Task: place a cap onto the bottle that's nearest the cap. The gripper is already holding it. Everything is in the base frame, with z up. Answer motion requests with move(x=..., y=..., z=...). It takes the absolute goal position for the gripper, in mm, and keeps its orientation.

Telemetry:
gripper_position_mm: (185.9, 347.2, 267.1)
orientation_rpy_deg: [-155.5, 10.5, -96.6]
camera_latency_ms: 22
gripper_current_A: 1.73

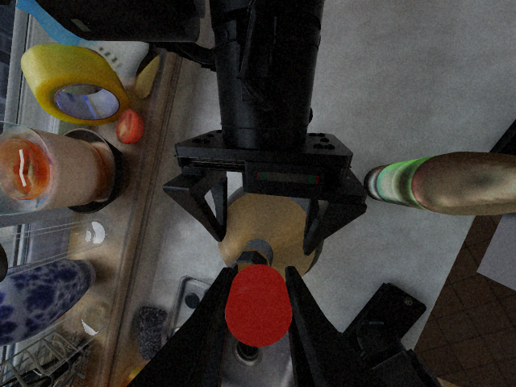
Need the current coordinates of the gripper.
(185.9, 347.2, 267.1)
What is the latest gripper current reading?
1.73 A
